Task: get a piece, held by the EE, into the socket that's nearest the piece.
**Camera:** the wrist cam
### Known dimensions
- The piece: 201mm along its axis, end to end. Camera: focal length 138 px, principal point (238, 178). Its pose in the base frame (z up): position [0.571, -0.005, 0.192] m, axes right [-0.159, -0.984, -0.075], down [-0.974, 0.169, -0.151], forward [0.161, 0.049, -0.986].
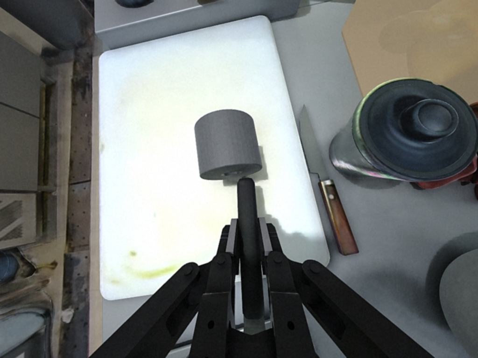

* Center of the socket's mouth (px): (231, 173)
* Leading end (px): (245, 178)
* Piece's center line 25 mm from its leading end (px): (247, 204)
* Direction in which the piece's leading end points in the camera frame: [-0.04, -0.91, 0.40]
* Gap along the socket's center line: 7 mm
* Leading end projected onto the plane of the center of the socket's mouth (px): (244, 171)
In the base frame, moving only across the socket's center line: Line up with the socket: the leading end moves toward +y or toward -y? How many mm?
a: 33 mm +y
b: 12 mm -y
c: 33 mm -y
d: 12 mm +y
d
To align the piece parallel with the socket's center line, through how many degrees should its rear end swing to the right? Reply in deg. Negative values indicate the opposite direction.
6
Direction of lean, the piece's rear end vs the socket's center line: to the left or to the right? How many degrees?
6 degrees left
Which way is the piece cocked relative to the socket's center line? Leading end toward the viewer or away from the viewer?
Away
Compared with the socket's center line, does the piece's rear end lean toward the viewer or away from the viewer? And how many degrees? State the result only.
15 degrees toward
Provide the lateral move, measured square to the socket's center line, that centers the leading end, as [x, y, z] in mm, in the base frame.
[0.0, 12.3, 1.1]
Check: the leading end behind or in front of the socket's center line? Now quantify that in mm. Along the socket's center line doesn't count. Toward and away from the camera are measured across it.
Unclear from this view: probably between 3 mm in front and 17 mm behind. A closer look or another angle would help.
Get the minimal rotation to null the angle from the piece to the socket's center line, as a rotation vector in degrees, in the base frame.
[0, -15, 6]
